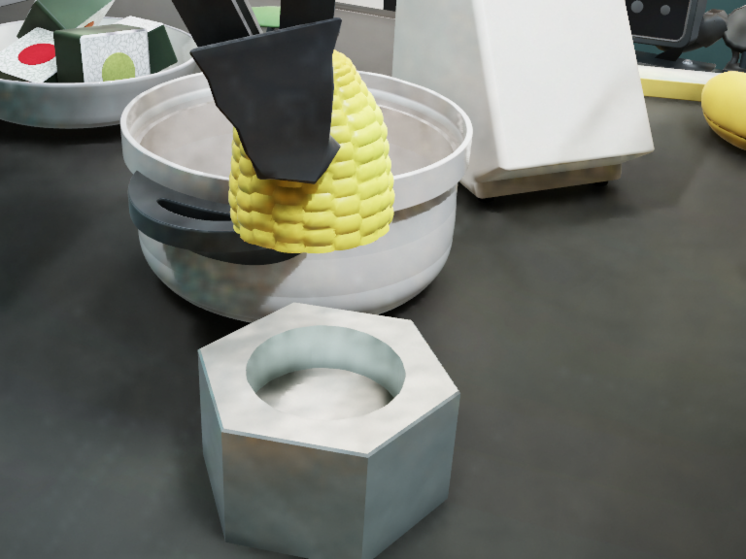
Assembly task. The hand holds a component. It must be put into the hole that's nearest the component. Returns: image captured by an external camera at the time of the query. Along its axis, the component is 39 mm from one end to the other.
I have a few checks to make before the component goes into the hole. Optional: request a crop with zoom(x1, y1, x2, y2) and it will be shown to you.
zoom(120, 120, 500, 500)
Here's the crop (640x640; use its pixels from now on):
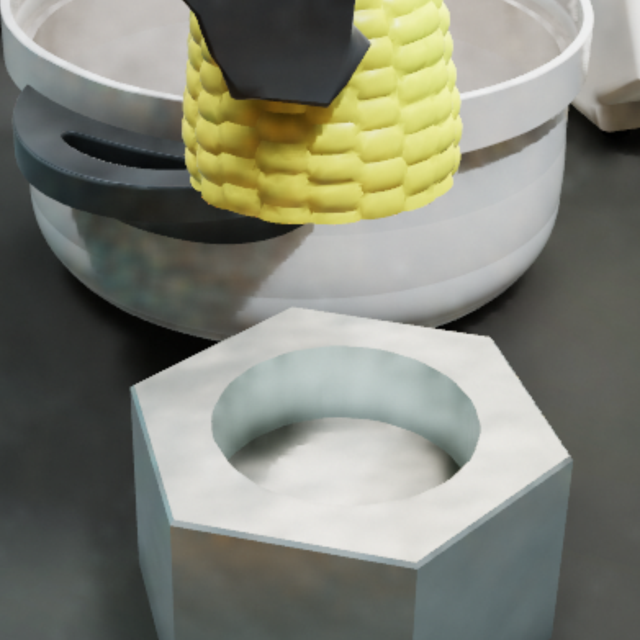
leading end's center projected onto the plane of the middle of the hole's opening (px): (320, 395)
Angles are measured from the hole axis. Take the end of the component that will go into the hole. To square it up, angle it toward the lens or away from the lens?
Away from the lens
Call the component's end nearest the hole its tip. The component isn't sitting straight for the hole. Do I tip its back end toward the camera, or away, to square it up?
Toward
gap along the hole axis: 36.0 mm
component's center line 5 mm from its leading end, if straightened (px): (326, 138)
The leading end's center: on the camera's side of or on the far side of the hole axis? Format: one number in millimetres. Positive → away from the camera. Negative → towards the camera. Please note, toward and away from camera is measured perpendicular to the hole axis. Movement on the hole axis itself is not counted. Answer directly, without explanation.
6.0
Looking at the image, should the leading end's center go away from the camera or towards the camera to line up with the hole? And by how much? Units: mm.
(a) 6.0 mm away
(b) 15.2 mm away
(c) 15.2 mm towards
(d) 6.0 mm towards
d
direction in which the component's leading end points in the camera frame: [0.00, 0.91, 0.42]
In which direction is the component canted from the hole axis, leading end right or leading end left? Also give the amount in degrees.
3° right
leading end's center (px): (325, 172)
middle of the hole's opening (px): (346, 419)
